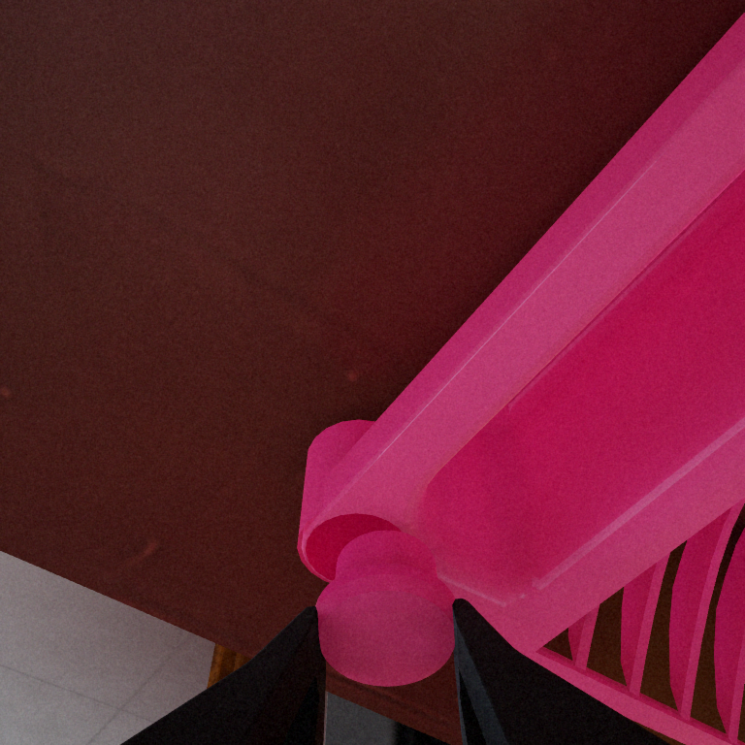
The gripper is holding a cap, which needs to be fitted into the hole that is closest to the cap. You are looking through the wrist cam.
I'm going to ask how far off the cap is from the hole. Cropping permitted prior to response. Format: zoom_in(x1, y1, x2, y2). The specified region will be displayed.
zoom_in(250, 410, 540, 700)
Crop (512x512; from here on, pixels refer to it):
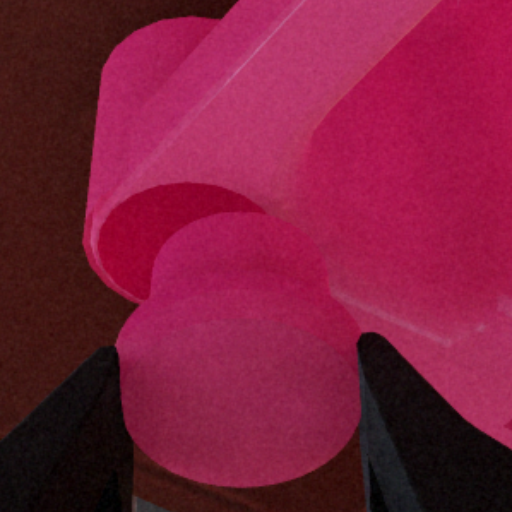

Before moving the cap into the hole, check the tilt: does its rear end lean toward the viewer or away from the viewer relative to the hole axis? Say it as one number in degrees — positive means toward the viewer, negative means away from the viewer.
5

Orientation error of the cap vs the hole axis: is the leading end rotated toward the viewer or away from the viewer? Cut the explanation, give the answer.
Away

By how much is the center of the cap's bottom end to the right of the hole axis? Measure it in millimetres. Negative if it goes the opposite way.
6.5

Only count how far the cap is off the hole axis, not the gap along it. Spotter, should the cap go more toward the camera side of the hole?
No

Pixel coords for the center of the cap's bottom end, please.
[239, 279]

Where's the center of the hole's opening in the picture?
[189, 248]

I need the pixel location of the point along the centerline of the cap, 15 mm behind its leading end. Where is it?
[240, 372]

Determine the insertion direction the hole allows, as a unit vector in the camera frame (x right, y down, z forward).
[0.00, -0.57, 0.82]

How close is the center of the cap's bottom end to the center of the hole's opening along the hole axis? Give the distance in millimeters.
7.2 mm

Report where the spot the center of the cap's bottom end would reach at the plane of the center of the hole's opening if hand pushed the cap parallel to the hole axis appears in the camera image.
[239, 236]

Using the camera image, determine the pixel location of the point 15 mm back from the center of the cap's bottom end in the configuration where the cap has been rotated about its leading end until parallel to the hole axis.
[241, 380]
